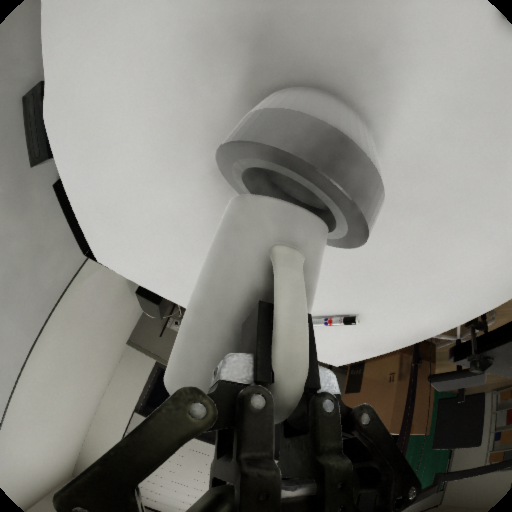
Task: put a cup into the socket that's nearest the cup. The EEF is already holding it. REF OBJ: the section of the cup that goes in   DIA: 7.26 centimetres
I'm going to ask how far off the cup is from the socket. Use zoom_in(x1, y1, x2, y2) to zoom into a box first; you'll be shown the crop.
zoom_in(70, 130, 350, 410)
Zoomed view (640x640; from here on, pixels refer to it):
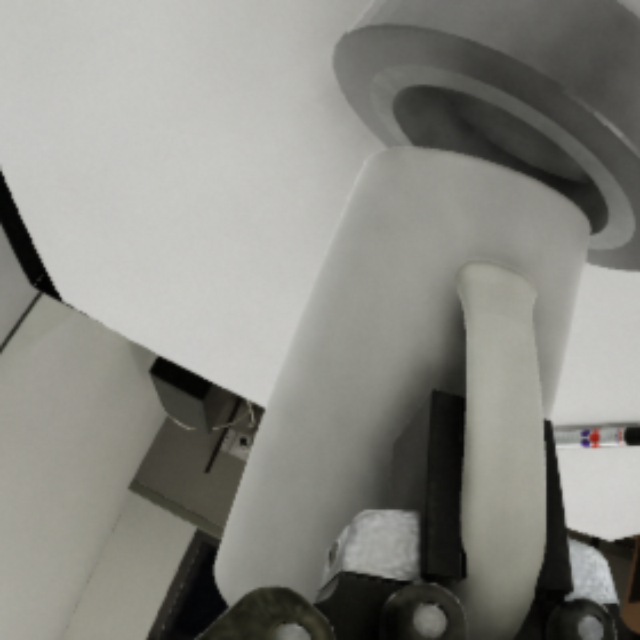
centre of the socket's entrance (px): (496, 167)
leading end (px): (476, 199)
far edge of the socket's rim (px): (478, 196)
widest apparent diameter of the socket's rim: 248 px
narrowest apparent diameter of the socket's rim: 89 px
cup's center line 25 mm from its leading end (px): (452, 278)
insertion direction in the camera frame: [0.52, -0.85, 0.10]
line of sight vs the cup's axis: 73 deg
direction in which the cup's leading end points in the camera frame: [0.30, -0.95, 0.10]
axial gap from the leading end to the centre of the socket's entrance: 10.9 mm
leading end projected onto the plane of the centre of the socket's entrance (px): (494, 170)

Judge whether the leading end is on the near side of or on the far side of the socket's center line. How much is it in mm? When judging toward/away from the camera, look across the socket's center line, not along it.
3.1 mm to the far side

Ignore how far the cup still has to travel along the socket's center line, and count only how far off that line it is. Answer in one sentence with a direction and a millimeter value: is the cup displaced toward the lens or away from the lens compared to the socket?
It is displaced 3.1 mm away from the lens.

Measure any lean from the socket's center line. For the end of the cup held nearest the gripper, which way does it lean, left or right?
right

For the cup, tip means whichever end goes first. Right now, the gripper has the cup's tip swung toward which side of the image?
Left
